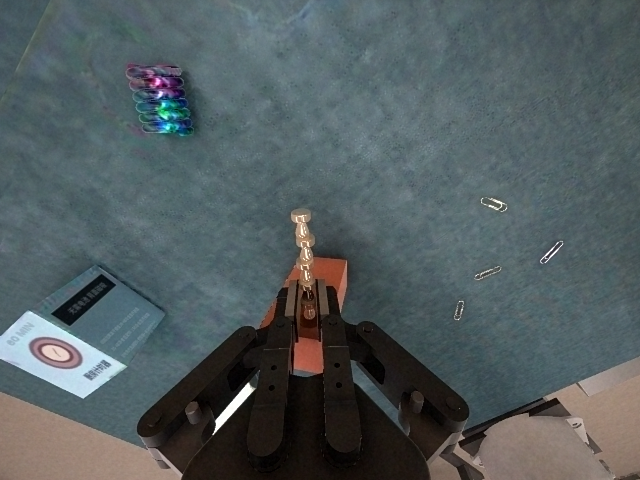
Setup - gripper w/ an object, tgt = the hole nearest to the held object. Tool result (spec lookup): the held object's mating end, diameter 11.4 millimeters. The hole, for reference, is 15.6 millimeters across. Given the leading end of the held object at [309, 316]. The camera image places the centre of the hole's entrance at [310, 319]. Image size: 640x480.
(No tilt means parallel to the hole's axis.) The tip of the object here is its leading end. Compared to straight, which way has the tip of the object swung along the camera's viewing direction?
Away from the camera
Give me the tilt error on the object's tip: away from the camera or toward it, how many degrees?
Away from the camera, 2°
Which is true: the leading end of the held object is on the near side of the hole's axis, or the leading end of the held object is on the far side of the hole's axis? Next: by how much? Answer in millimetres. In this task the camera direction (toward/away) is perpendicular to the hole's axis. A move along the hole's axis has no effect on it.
3 mm to the far side
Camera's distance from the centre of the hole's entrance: 19.8 cm
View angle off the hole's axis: 46°
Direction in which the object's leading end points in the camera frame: [0.04, 0.88, 0.48]
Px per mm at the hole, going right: 1.4
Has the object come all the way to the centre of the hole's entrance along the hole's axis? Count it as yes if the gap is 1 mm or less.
Yes
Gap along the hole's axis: 0 mm
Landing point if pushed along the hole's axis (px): [309, 316]
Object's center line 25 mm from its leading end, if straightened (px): [307, 289]
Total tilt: 2°
